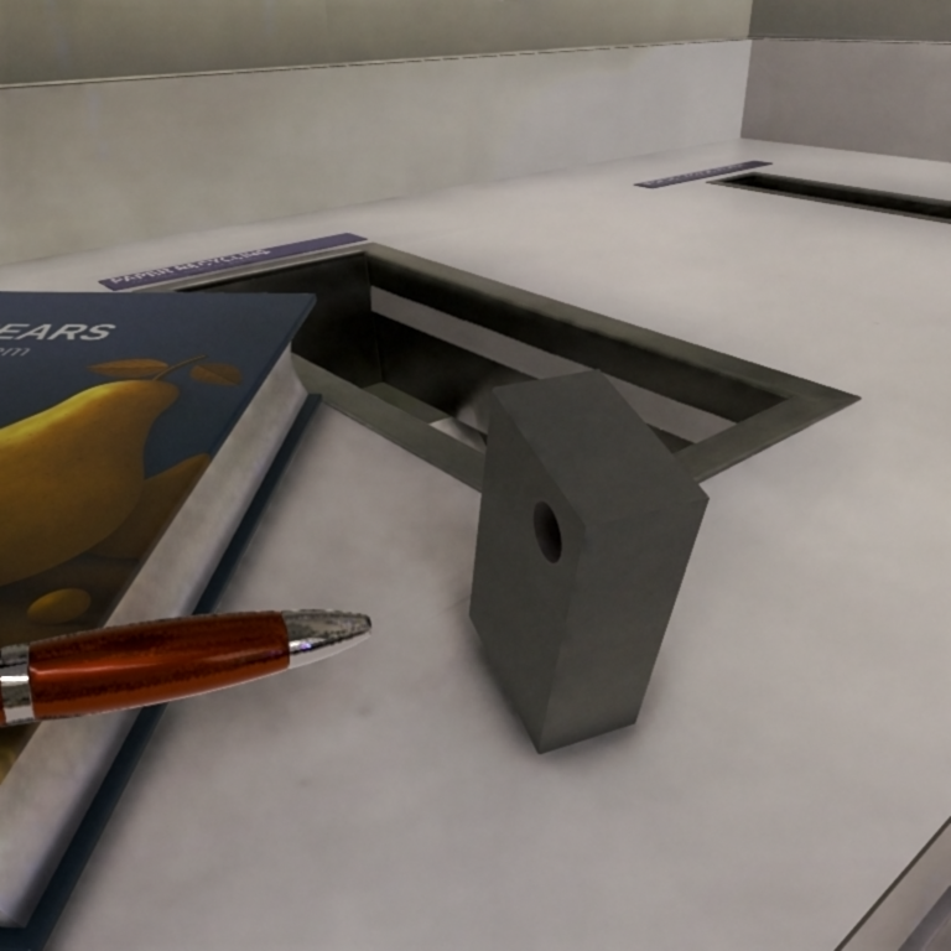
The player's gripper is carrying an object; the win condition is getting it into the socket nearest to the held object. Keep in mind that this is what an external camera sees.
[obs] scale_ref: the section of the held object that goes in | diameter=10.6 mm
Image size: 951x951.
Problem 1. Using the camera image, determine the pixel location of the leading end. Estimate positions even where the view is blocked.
x=369, y=625

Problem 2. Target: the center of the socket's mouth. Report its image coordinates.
x=547, y=532

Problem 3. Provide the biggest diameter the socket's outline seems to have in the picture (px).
64 px

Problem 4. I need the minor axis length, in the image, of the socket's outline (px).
25 px

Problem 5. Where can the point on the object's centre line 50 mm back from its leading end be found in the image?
x=56, y=677

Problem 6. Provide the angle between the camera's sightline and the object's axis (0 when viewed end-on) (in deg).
76°

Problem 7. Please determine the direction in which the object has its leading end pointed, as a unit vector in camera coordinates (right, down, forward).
[0.92, -0.10, 0.38]

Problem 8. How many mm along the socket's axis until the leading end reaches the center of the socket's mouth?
35.1 mm

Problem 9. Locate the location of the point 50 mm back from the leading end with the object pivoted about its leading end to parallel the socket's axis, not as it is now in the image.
x=63, y=703

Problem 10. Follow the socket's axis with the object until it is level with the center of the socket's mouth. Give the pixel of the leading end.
x=549, y=579

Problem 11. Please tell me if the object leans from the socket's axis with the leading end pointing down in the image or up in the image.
down

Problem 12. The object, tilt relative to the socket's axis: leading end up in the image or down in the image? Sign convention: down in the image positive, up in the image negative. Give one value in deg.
5

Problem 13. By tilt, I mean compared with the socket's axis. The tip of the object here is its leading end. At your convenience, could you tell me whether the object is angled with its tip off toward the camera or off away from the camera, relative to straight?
Away

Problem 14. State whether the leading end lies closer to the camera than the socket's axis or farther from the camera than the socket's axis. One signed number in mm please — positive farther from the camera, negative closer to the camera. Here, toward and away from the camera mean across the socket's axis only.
4.7

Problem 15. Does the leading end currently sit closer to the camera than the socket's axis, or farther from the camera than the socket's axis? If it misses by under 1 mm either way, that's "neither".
farther
